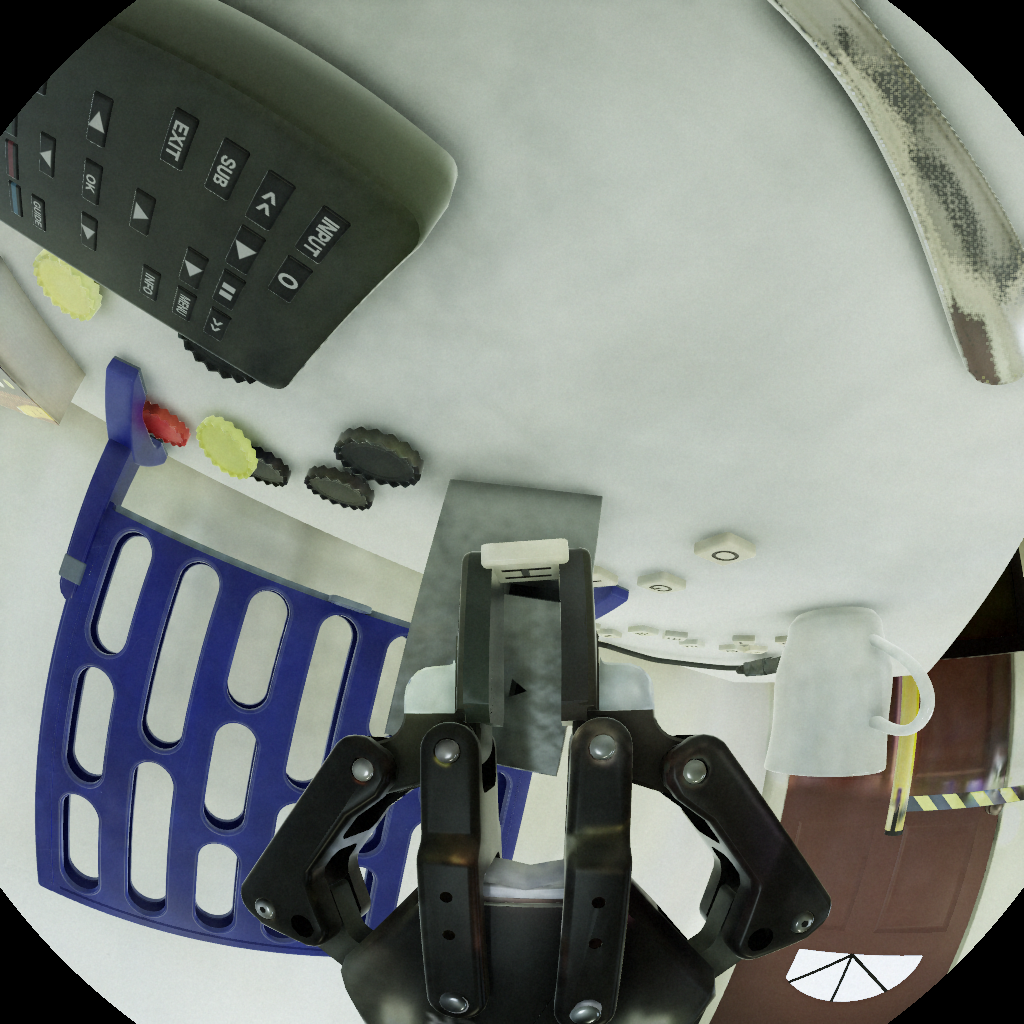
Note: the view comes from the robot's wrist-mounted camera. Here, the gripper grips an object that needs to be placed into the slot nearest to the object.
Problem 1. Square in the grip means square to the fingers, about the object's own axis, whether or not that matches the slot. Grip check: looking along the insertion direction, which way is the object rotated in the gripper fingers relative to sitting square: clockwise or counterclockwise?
Counterclockwise
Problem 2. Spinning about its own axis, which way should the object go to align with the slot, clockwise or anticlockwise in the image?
It should go clockwise.
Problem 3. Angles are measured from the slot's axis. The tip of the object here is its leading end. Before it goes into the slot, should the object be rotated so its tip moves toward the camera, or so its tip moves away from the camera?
It should be rotated so its tip moves toward the camera.
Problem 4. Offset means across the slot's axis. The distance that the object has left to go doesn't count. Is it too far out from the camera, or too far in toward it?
Too far in toward the camera, 3.2 mm.
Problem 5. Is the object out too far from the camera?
No
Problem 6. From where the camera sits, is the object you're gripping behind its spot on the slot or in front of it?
In front
